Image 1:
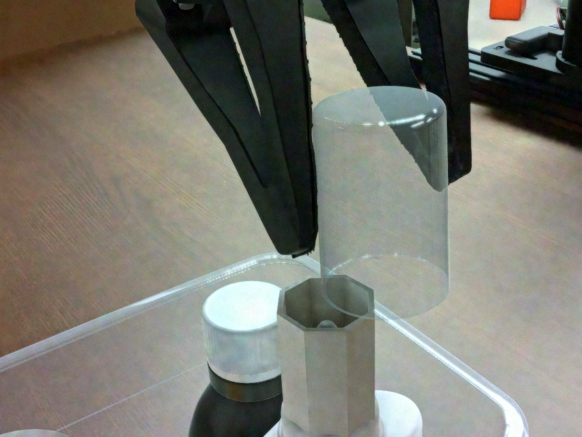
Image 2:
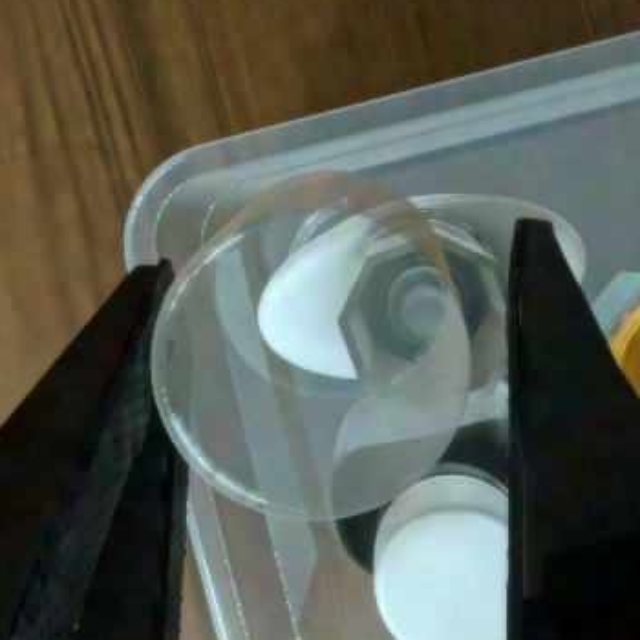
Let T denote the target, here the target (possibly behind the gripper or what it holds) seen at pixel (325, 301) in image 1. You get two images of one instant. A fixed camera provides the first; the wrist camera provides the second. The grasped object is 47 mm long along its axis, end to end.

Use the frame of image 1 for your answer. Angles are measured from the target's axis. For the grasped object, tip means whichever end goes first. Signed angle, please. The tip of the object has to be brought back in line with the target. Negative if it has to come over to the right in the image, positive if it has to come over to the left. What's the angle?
2°
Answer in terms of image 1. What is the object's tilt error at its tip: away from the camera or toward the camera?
The tip is off by 3° toward the camera.
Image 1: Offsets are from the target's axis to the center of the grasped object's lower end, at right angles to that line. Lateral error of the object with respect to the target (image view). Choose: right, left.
Right
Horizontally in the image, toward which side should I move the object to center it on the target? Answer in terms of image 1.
The left.
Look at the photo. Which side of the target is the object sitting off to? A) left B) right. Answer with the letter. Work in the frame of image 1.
B
